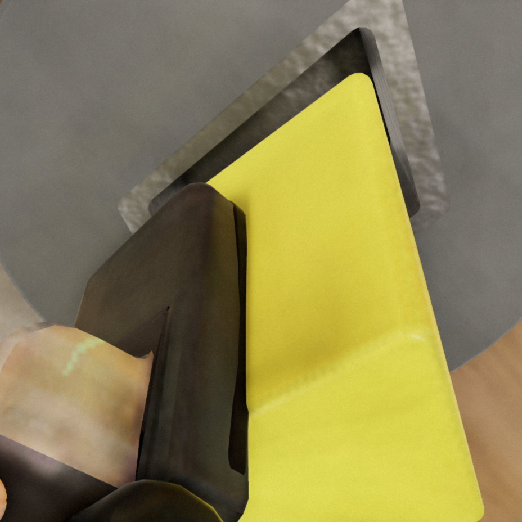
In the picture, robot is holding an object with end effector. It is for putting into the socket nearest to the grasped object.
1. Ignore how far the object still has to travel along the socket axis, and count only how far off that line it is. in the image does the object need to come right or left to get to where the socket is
right
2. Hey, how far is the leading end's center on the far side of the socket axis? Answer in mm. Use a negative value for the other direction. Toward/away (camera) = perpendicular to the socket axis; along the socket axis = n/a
0
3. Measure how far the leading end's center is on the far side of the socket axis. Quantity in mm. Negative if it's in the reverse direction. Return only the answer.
0
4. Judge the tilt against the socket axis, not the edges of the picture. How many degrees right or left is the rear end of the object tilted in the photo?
2° left.
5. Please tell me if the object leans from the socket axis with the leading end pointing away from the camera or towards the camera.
Towards
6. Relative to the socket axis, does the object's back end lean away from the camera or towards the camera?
Away
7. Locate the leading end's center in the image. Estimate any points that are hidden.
(273, 241)
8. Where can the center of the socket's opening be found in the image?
(283, 209)
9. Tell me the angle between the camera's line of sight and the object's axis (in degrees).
39
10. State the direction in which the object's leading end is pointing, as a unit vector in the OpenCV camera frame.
[0.05, -0.67, 0.74]
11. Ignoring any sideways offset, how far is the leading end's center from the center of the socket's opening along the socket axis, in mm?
8 mm
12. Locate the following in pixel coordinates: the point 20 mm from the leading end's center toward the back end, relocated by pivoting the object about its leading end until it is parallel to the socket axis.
(278, 334)
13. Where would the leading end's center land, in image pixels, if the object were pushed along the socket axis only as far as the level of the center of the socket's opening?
(271, 212)
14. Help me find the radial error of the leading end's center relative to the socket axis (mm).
2
